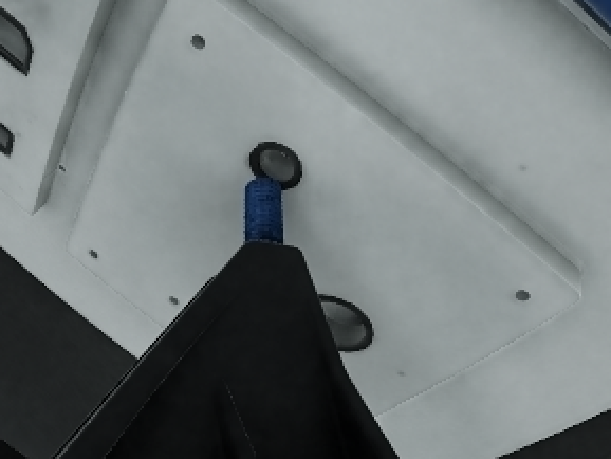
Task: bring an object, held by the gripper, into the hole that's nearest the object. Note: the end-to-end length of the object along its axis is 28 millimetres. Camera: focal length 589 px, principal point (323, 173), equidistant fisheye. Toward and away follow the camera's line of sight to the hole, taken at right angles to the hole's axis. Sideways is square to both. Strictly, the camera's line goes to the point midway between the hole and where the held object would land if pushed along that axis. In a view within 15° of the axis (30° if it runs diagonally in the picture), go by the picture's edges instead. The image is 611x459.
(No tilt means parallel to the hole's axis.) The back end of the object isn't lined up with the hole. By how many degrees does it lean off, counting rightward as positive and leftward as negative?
+26.0°
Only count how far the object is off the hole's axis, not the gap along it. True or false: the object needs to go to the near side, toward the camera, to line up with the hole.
True
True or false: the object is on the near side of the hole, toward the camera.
False
